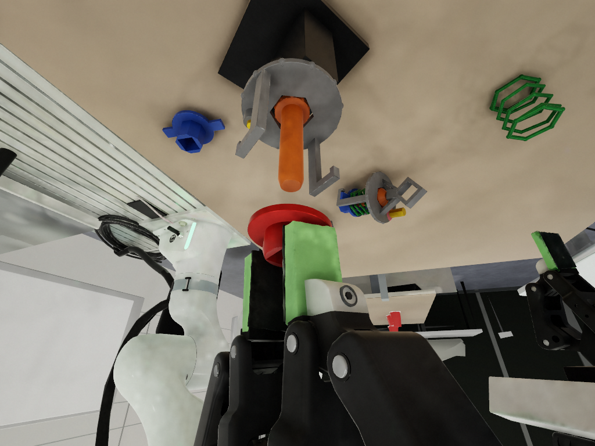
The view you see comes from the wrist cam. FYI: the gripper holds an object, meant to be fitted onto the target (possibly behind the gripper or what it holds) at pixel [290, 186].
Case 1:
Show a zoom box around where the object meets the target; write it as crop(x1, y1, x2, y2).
crop(240, 150, 360, 270)
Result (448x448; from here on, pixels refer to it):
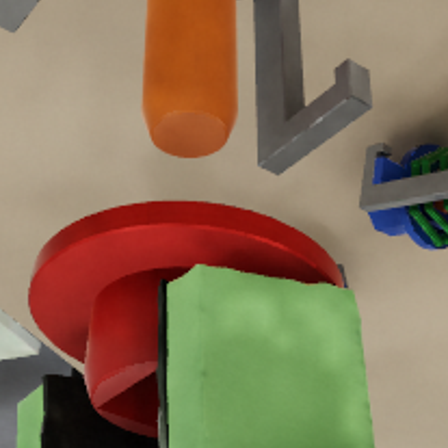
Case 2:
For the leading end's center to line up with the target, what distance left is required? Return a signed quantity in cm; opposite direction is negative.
0.0
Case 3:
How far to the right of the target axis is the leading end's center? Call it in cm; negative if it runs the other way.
0.0
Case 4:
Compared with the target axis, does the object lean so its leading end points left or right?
right
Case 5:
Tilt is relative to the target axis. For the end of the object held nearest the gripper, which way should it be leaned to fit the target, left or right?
right
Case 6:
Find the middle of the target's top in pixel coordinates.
[188, 136]
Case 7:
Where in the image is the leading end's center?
[188, 292]
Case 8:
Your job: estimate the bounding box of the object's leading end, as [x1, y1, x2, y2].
[33, 197, 343, 364]
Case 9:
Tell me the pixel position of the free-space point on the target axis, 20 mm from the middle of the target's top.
[186, 257]
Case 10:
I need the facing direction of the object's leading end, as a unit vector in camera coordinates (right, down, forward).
[0.04, -0.83, 0.55]
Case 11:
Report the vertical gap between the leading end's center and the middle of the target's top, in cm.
2.5
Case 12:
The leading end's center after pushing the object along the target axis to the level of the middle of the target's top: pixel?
[190, 137]
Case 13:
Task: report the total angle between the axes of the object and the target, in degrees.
4.7
